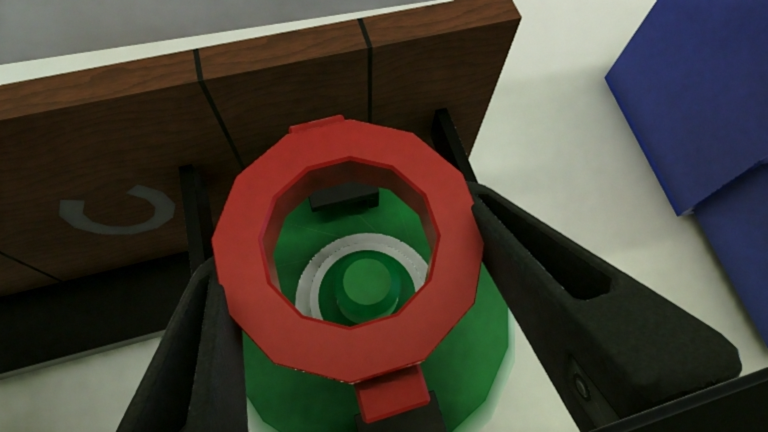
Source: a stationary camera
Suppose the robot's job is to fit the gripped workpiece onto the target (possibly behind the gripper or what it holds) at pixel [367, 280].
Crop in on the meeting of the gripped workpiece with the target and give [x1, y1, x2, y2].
[150, 10, 550, 410]
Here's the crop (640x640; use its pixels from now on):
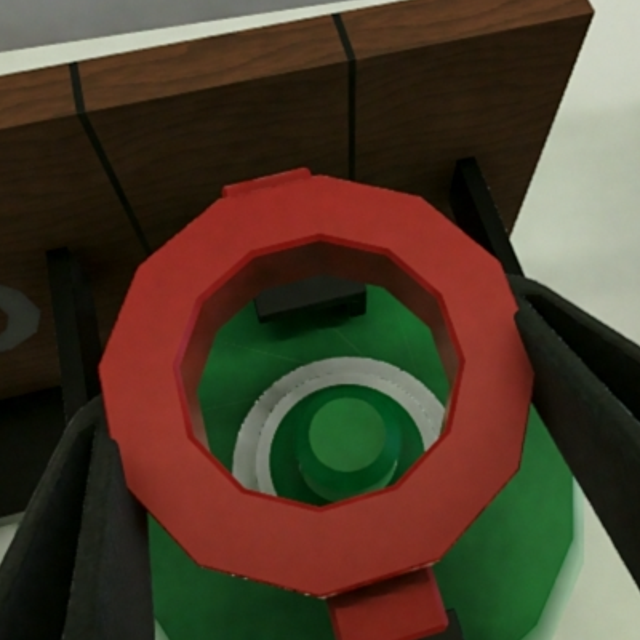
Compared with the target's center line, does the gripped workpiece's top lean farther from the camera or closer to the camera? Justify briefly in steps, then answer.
If it were straight, the gripped workpiece would be seen about 20° from end-on
It's seen about 17° from end-on
Its top leans 20 - 17 = 3° closer to the camera, so its lower end points farther from the camera
Answer: Closer
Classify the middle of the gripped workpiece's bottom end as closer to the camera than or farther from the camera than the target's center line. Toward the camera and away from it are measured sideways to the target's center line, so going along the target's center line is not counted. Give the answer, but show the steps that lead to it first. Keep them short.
Lower end at [323, 390], target at [347, 433]
Gap along the axis ≈ 17.1 mm
Pushed straight on, it lands at [326, 421]
Its miss has a component of 13.2 px farther from the camera
Scale that way ≈ 5.24 px/mm
Offset = 13.2 / 5.24 = 2.5 mm
Answer: Farther
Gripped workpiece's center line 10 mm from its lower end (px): [321, 371]
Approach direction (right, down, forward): [-0.03, 0.41, 0.91]
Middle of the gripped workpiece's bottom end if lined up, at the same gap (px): [347, 403]
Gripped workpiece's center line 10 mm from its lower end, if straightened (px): [321, 367]
